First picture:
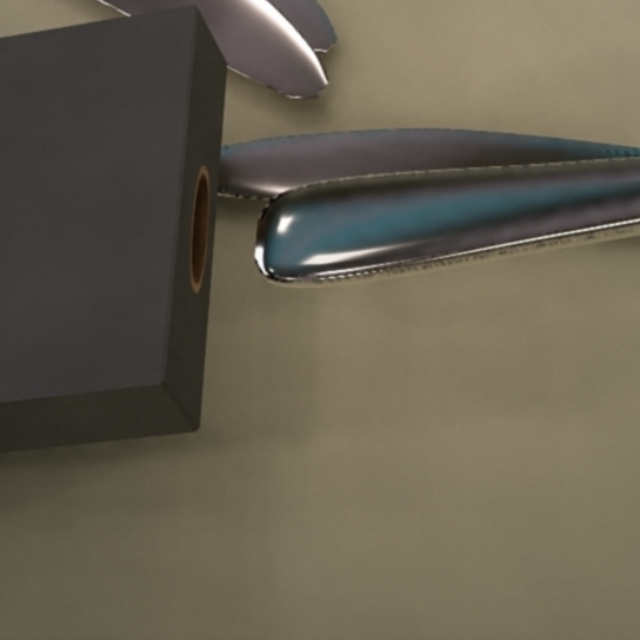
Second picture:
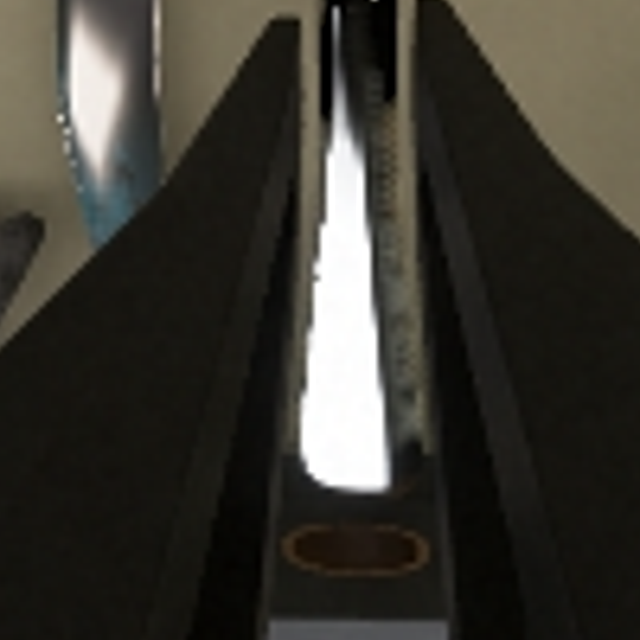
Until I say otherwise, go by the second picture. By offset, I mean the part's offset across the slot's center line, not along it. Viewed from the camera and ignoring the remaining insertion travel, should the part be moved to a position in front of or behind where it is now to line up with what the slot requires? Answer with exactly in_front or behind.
in_front
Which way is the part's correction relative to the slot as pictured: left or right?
Left
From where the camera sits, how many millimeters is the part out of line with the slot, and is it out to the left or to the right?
1 mm, to the right
